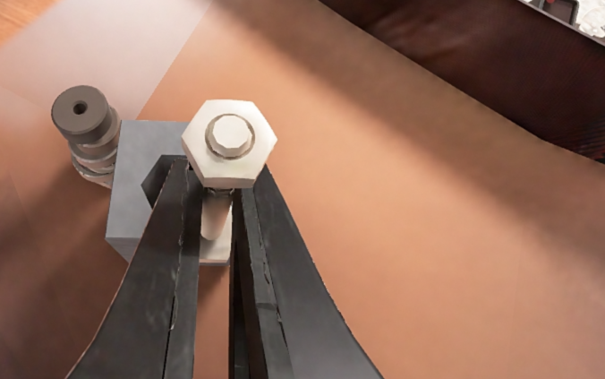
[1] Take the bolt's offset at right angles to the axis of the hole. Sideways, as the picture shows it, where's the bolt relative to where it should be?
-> Too far right

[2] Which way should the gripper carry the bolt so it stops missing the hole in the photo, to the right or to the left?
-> It should carry it to the left.

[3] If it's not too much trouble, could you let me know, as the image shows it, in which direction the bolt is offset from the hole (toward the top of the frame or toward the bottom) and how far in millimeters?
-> Toward the bottom of the frame, 12.9 mm
